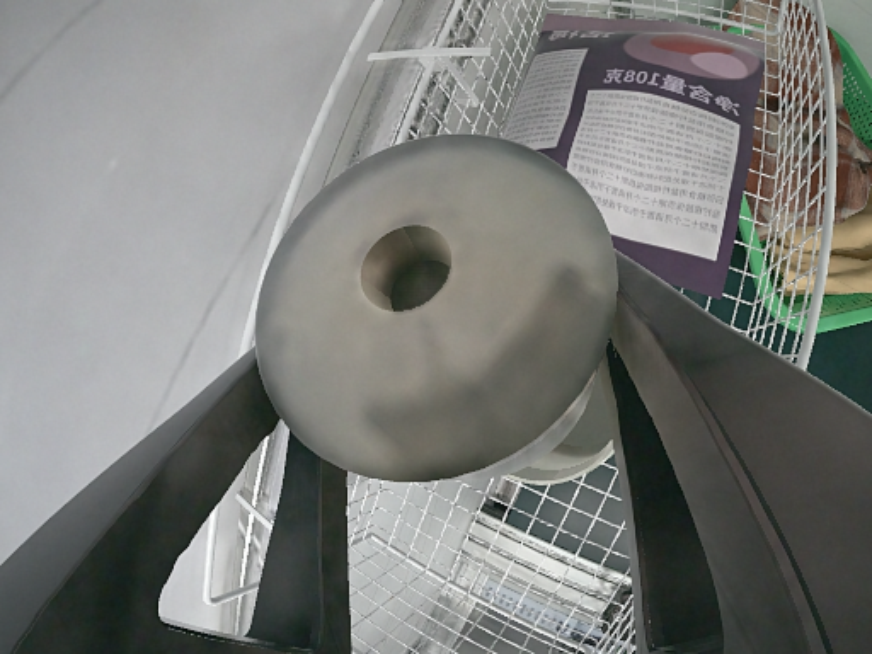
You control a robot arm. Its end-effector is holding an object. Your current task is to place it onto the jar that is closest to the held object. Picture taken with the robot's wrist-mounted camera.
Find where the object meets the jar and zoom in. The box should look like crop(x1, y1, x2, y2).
crop(120, 70, 640, 590)
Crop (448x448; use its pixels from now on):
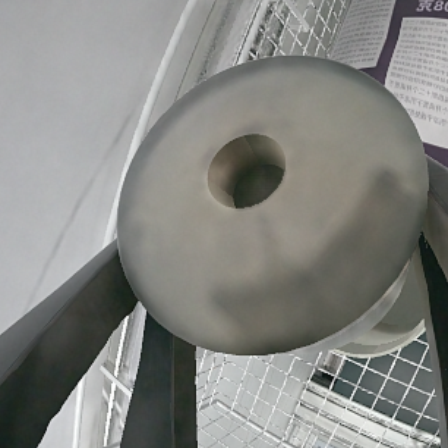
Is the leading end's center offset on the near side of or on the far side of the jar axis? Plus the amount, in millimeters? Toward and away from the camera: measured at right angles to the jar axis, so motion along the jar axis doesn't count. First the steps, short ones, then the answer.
Leading end at (302, 244), jar at (360, 280)
Gap along the axis ≈ 24.6 mm
Pushed straight on, it lands at (334, 247)
Its miss has a component of 23.8 px to the far side
Scale that way ≈ 3.3 px/mm
Offset = 23.8 / 3.3 = 7.2 mm
So: far side, 7.2 mm
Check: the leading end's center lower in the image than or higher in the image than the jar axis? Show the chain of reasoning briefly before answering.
Leading end at (302, 244), jar at (360, 280)
Gap along the axis ≈ 24.6 mm
Pushed straight on, it lands at (334, 247)
Its miss has a component of 34.7 px toward the top of the picture
Scale that way ≈ 3.45 px/mm
Offset = 34.7 / 3.45 = 10.1 mm
So: higher
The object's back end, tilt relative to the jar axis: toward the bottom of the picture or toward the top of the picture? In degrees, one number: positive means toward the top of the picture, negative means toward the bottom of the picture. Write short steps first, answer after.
Leading end at (302, 244)
30 mm back along its center line: (259, 188)
If it were straight, that would be at (227, 237)
The difference has a component of 46.8 px toward the top of the picture
At about 6.32 px/mm, that's 46.8 / 6.32 = 7.4 mm
Its back end leans asin(7.4 / 30) = 14° that way, so its leading end points toward the bottom of the picture
So: 14
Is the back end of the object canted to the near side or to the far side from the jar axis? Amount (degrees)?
near side, 11 deg
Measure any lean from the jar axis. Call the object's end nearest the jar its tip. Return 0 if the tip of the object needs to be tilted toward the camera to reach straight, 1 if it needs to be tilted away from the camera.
0
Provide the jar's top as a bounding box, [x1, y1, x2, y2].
[287, 200, 440, 357]
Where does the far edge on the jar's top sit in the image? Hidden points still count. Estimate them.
(287, 283)
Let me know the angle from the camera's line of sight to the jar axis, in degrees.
14 deg
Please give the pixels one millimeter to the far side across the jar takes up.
3.4
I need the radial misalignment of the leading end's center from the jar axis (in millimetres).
12.4 mm
